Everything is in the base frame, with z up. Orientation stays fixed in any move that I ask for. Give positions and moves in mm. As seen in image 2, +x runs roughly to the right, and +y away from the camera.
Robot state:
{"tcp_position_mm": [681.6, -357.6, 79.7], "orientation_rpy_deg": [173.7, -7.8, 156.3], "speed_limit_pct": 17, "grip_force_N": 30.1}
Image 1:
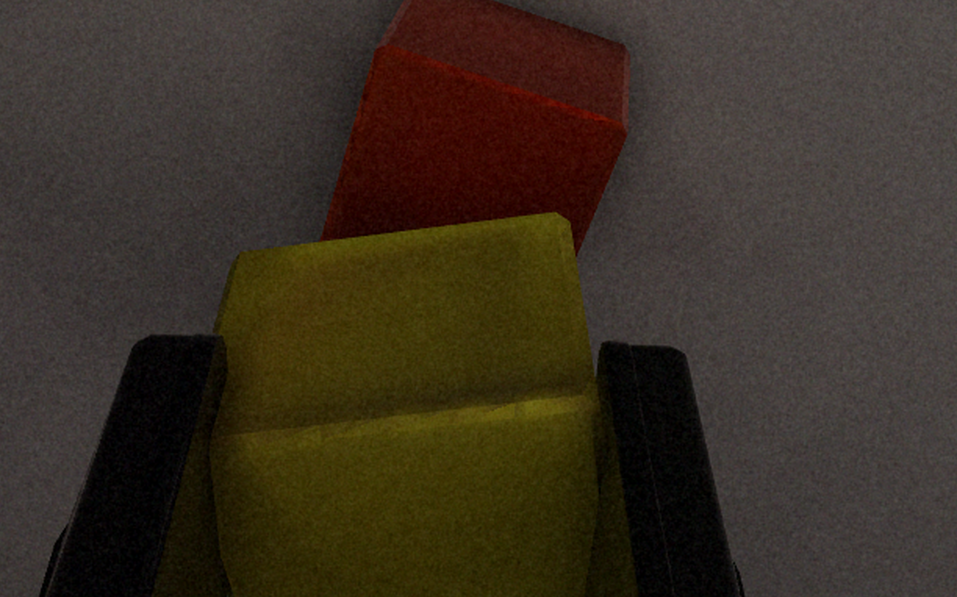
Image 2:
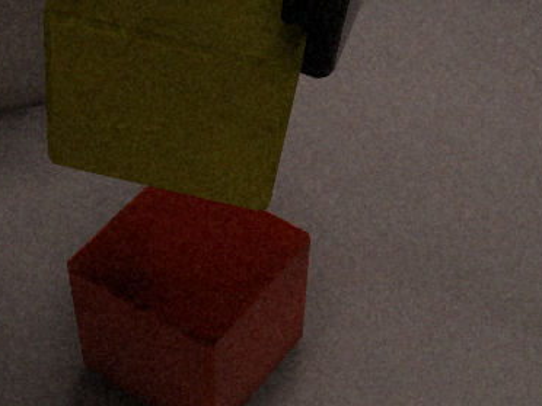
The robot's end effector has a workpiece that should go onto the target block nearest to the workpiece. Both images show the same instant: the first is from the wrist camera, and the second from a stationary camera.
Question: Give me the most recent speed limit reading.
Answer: 17%

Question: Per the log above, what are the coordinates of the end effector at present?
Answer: [681.6, -357.6, 79.7]

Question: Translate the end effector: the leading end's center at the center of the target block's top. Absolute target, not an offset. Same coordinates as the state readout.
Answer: [682.3, -355.5, 47.6]
